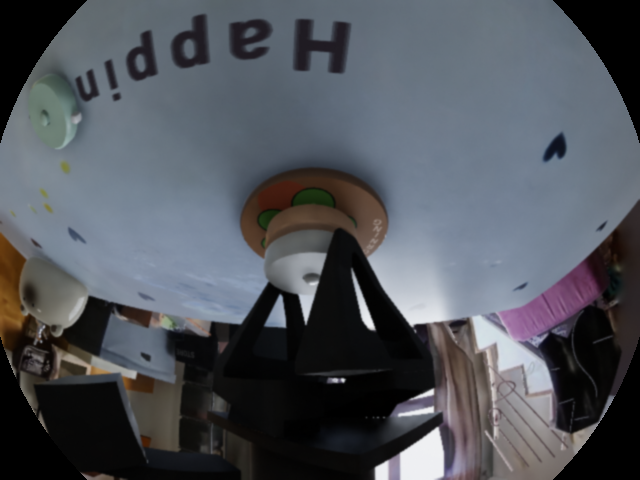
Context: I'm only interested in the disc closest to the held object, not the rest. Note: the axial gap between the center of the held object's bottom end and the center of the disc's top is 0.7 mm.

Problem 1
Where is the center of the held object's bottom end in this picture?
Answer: (311, 255)

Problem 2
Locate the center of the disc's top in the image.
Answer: (311, 252)

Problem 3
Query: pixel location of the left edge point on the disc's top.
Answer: (264, 251)

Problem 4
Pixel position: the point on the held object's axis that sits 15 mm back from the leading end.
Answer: (312, 277)

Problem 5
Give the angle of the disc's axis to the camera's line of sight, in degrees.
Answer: 56°

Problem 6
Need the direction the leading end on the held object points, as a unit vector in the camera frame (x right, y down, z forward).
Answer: [-0.03, -0.80, 0.59]

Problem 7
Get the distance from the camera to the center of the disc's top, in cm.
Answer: 14.0 cm

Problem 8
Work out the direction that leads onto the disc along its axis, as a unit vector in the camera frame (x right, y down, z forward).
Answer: [-0.01, -0.80, 0.61]

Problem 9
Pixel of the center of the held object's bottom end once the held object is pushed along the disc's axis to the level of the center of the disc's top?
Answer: (311, 254)

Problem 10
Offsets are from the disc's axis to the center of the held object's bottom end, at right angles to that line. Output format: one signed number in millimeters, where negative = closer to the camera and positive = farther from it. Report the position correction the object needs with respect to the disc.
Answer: -2

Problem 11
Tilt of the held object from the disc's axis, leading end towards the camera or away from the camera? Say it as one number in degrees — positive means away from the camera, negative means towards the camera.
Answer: -1
